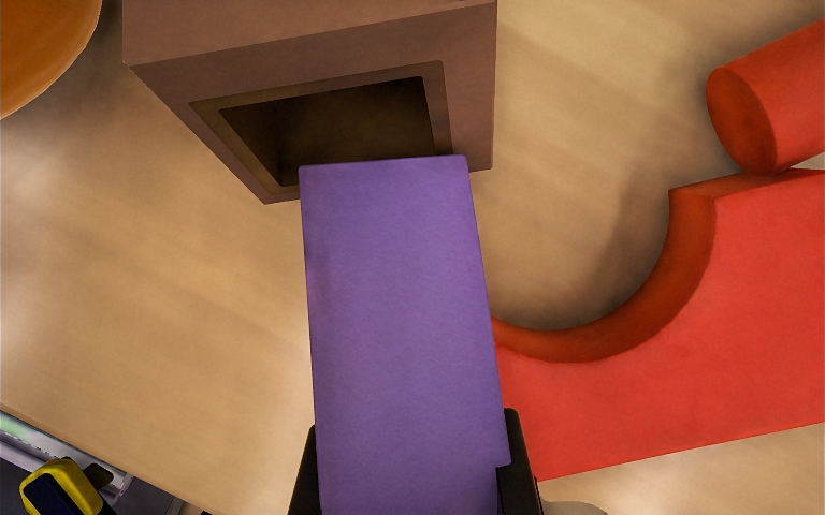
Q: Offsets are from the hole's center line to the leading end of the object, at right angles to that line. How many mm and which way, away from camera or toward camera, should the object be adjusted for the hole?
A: 25 mm toward the camera.
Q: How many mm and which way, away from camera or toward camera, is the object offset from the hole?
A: 25 mm away from the camera.
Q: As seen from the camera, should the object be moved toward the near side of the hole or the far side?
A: near
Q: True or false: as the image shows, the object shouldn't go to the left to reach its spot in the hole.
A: False
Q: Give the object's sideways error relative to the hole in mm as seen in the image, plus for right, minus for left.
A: +7 mm
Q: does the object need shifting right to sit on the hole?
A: no
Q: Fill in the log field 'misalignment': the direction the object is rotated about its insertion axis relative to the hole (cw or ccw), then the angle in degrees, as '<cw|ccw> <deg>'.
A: cw 11
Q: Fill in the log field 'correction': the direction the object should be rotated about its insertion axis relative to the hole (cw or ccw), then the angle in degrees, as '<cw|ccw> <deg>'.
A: ccw 11
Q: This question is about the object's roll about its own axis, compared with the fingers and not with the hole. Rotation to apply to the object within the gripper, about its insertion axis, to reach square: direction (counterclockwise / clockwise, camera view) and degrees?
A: counterclockwise, 9°
